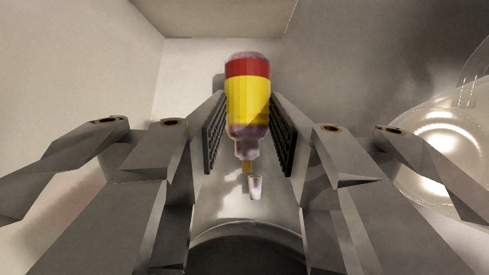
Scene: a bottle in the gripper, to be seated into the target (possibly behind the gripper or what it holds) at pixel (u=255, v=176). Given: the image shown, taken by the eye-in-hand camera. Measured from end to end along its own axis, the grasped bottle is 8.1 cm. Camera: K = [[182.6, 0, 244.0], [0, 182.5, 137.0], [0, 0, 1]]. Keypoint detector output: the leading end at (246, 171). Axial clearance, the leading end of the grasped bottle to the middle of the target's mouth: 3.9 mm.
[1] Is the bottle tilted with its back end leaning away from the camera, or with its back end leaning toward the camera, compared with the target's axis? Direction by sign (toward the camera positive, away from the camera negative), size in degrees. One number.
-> 1
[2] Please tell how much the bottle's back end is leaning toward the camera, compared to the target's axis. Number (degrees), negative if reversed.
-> 1
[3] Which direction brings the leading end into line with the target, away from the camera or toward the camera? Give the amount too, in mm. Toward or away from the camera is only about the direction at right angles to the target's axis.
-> Hard to tell from this view: somewhere between 10.0 mm toward and 5.0 mm away. I'd look again from closer, or from another side.
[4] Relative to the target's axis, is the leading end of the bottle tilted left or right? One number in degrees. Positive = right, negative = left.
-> 0
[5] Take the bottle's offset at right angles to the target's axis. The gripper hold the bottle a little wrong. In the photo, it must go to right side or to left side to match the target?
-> Right side
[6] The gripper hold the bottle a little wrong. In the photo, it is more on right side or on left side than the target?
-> Left side
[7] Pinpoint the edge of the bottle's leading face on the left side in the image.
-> (241, 171)
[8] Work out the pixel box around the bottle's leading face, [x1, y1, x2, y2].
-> [241, 170, 252, 172]
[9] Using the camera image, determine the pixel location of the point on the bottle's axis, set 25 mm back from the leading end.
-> (247, 136)
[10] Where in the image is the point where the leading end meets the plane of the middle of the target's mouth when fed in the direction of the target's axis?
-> (246, 177)
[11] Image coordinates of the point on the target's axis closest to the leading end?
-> (255, 170)
